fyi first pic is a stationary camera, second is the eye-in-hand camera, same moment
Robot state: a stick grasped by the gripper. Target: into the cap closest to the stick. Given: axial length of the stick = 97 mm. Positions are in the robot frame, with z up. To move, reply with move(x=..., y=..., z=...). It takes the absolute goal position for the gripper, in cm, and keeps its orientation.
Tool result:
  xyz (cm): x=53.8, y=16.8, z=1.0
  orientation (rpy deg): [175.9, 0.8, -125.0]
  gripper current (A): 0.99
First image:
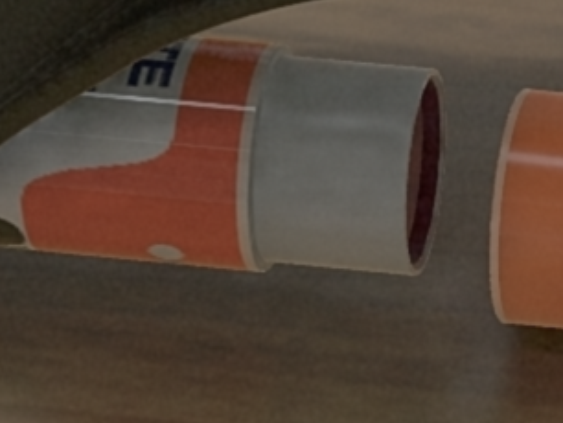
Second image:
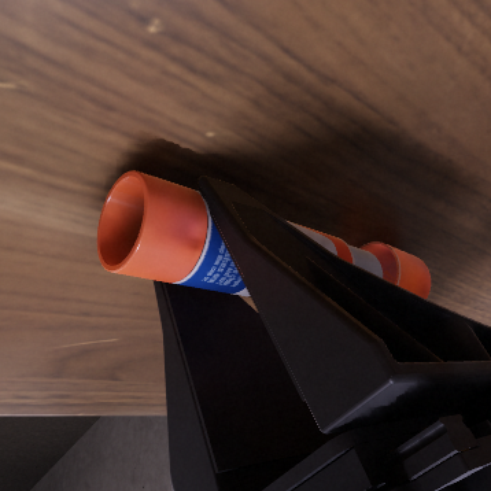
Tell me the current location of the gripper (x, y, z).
x=53.8, y=16.8, z=1.0
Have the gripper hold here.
move(x=53.8, y=16.8, z=1.0)
